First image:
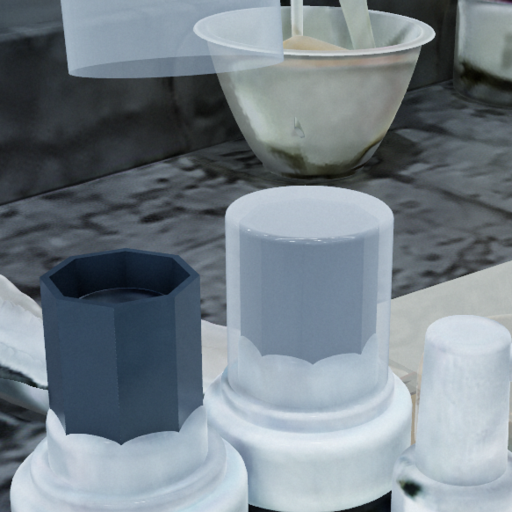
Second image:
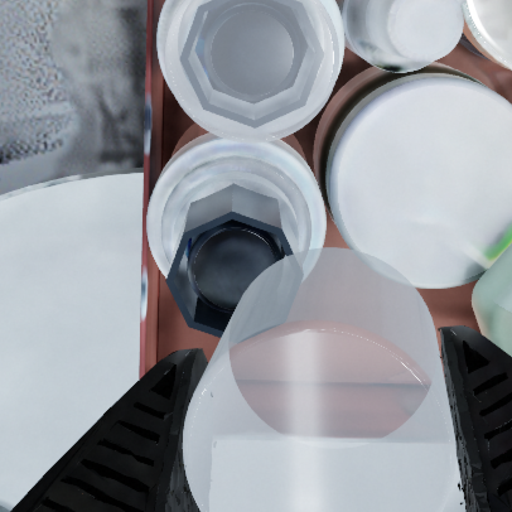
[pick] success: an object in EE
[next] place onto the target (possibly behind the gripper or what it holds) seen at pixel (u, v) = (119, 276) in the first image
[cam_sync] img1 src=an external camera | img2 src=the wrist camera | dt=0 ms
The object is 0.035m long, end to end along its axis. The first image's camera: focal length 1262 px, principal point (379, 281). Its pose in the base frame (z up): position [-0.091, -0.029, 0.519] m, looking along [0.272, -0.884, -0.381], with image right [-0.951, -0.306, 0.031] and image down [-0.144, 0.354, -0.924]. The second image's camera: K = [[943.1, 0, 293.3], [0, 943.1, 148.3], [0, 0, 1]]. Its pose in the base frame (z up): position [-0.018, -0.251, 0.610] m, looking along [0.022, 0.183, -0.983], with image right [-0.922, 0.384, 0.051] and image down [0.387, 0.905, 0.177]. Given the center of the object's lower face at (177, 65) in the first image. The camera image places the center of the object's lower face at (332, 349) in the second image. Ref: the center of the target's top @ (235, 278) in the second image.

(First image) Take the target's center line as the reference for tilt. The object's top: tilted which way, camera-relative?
Away from the camera.

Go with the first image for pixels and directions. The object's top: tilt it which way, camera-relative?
Toward the camera.

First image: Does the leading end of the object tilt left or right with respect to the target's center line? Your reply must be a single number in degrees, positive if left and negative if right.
-3

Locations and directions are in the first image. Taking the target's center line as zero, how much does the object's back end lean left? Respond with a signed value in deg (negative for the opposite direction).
3

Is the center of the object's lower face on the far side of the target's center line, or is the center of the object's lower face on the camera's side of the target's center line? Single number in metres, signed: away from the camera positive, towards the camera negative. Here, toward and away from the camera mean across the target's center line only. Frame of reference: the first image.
-0.011
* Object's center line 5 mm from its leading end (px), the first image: (174, 31)
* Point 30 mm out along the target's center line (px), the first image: (110, 97)
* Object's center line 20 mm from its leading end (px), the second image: (324, 402)
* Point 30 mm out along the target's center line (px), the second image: (233, 338)
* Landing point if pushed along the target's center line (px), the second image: (313, 272)
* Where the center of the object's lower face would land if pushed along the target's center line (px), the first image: (184, 299)
